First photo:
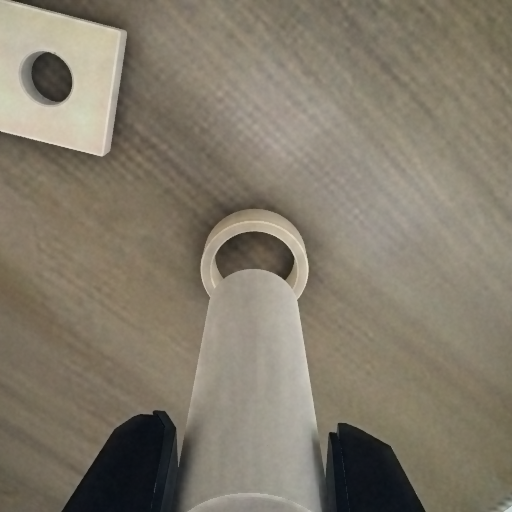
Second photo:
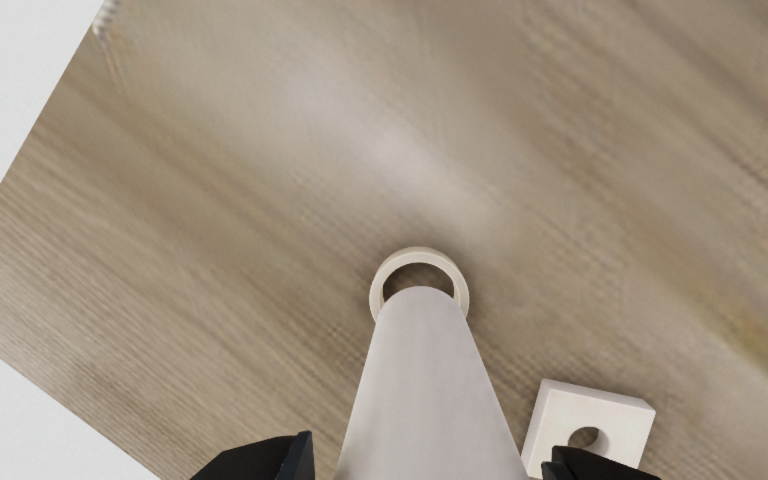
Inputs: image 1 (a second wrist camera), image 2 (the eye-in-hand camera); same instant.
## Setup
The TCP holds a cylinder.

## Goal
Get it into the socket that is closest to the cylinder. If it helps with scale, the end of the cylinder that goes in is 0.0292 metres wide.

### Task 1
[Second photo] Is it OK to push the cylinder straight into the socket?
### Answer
Yes. It's lined up and straight, so push it straight in.
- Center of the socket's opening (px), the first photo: [254, 272]
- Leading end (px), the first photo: [253, 309]
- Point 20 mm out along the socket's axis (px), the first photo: [253, 296]
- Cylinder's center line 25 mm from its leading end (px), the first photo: [252, 351]
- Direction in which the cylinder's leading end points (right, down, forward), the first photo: [0.01, -0.38, 0.93]
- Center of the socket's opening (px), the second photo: [418, 301]
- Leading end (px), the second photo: [420, 329]
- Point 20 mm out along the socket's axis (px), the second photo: [420, 319]
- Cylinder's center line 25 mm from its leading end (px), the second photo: [423, 367]
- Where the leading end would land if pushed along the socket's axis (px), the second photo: [418, 301]
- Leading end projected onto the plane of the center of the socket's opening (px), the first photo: [254, 272]
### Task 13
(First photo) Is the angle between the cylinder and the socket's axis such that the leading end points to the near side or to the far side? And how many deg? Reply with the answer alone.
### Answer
Far side, 0.3 degrees
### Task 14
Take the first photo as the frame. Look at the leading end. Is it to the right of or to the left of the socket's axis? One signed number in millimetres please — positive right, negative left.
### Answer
+0.1
